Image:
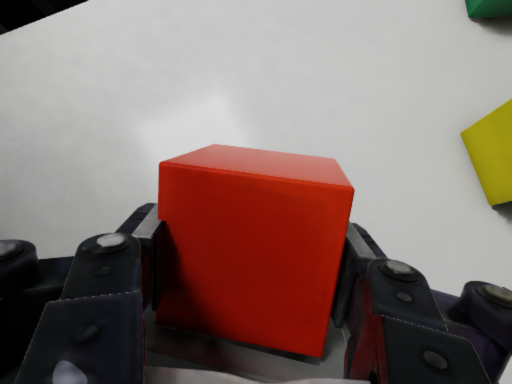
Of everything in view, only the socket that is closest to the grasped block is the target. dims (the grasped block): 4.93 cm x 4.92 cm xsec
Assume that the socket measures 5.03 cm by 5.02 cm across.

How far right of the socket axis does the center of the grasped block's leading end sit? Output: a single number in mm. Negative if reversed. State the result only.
0.5
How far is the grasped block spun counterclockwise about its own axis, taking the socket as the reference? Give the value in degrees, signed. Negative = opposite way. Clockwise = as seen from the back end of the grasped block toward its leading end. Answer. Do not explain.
-1
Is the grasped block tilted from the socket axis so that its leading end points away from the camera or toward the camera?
away
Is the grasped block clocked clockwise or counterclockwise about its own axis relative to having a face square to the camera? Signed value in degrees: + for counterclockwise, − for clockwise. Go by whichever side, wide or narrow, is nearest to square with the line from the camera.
-6
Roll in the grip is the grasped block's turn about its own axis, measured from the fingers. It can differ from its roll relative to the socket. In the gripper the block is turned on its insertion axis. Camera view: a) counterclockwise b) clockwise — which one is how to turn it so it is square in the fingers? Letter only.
a
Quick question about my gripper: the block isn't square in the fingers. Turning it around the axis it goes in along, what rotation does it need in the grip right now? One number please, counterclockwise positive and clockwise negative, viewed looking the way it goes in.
10°
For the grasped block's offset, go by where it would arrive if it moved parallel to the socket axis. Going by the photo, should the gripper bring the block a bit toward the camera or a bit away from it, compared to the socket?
A bit away from the camera, 2.2 mm.
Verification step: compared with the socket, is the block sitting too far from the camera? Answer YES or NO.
NO
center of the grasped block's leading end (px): [250, 294]
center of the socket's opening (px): [247, 301]
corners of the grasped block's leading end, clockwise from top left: [206, 253], [316, 272], [322, 360], [154, 325]
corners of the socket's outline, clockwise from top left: [202, 261], [311, 286], [320, 366], [152, 324]
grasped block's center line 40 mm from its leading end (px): [262, 187]
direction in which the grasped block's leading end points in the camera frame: [-0.10, 0.96, 0.26]
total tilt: 7 degrees
